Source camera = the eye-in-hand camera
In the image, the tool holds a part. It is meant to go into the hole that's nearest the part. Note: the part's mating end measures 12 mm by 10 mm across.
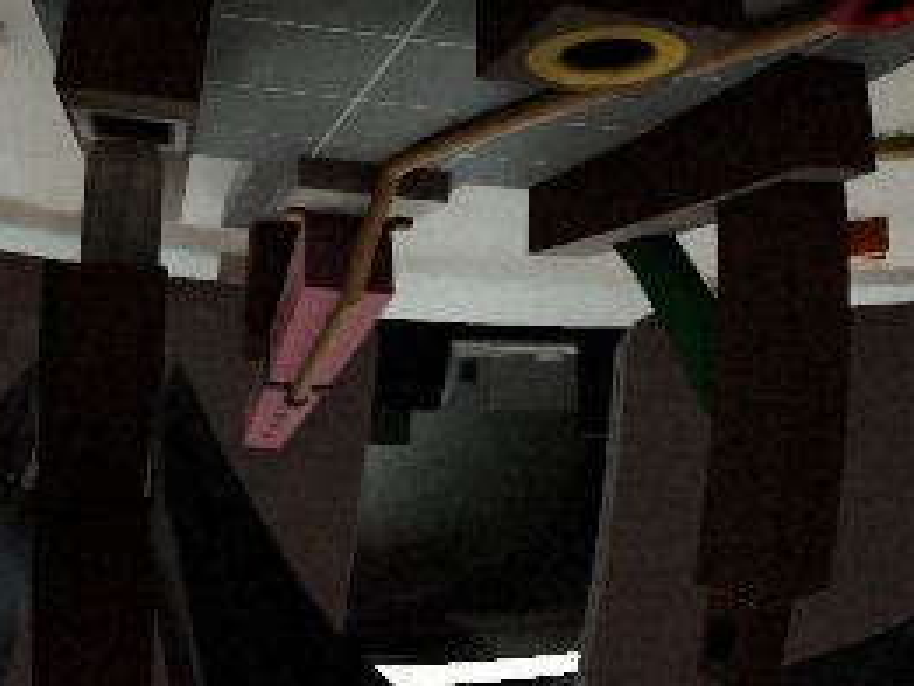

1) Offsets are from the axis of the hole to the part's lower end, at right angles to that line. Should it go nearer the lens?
No

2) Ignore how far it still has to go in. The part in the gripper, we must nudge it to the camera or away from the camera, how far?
Away from the camera, 4.7 mm.

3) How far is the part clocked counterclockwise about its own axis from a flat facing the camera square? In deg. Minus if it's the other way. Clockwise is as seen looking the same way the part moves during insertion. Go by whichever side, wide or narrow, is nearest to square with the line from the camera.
+3

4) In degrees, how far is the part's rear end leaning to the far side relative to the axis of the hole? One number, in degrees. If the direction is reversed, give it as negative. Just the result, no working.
+3

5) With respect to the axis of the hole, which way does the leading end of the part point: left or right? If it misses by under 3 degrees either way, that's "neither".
Left

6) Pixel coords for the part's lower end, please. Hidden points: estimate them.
(127, 146)

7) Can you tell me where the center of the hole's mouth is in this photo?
(130, 130)

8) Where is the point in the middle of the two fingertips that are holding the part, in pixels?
(107, 390)

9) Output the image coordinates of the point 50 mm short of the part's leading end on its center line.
(111, 515)

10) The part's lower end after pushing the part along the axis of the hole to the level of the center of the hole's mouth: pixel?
(130, 122)

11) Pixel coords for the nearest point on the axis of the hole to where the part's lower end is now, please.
(127, 153)
